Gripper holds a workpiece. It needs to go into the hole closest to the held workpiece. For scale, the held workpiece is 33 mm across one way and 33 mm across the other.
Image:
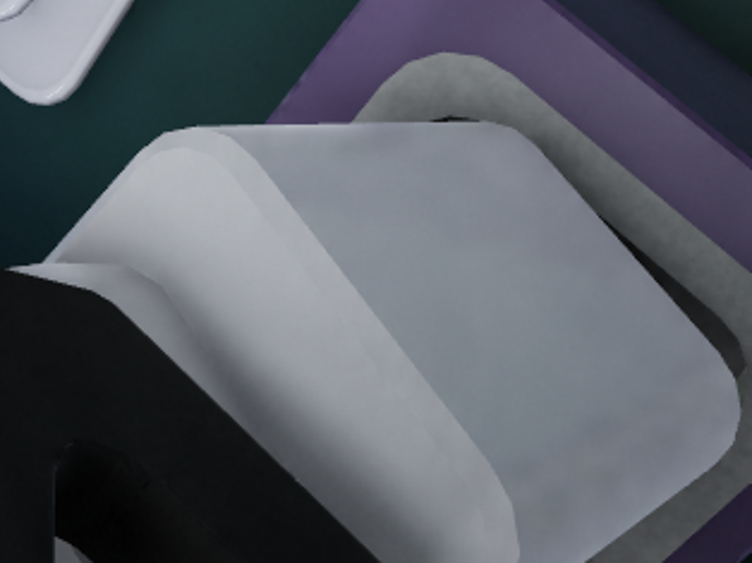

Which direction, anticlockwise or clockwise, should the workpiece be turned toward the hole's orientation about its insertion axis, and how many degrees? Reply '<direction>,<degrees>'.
anticlockwise,5

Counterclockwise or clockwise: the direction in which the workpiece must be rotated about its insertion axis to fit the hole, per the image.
counterclockwise

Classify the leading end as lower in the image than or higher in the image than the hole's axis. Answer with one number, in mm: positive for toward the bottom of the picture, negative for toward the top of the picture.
-2

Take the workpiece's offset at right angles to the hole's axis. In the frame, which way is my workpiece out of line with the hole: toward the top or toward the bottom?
top

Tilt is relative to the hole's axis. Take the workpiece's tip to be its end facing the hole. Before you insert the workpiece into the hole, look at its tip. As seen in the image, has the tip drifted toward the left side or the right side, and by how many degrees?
The right side, 11 degrees

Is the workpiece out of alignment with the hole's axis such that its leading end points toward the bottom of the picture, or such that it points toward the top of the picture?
Down

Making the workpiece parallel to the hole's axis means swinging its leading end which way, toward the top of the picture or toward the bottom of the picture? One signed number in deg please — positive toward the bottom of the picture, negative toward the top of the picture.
-8
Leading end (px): (482, 369)
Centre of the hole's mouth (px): (475, 365)
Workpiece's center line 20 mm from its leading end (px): (368, 410)
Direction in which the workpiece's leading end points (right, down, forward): [0.61, 0.00, 0.80]
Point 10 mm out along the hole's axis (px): (445, 402)
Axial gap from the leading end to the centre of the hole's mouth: 5 mm
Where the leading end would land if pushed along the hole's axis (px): (496, 351)
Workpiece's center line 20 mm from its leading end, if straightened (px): (415, 456)
